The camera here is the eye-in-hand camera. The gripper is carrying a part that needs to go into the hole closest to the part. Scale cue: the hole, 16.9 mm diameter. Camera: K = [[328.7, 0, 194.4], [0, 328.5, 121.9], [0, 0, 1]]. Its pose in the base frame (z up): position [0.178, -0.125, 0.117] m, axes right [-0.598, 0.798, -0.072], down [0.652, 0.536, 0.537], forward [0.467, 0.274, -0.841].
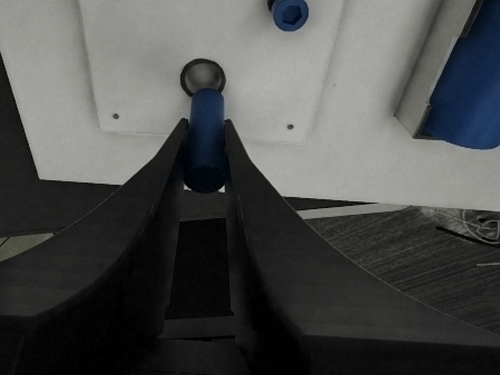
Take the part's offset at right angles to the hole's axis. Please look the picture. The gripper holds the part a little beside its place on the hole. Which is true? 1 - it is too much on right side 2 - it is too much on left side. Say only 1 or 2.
1
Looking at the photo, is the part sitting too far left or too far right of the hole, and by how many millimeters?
Too far right, 3.4 mm
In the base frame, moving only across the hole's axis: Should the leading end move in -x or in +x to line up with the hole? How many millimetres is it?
-x, 5.7 mm
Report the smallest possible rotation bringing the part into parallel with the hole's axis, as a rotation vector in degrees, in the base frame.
[4, -5, 0]
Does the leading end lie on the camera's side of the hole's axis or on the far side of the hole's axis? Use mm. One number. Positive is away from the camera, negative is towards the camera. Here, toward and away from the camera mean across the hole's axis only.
8.9
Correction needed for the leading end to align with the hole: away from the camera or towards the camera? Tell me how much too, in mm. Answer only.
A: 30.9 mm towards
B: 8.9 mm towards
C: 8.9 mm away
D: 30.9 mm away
B
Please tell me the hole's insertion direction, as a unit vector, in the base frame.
[0.00, 0.00, -1.00]
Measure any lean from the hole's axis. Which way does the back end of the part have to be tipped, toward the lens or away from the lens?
Toward the lens
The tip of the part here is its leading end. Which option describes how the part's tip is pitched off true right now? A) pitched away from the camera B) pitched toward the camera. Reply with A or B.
B
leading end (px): (207, 101)
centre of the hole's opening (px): (202, 80)
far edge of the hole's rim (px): (201, 96)
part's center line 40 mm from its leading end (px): (204, 160)
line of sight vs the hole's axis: 25 deg
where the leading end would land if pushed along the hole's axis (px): (208, 97)
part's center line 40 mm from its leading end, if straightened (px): (203, 151)
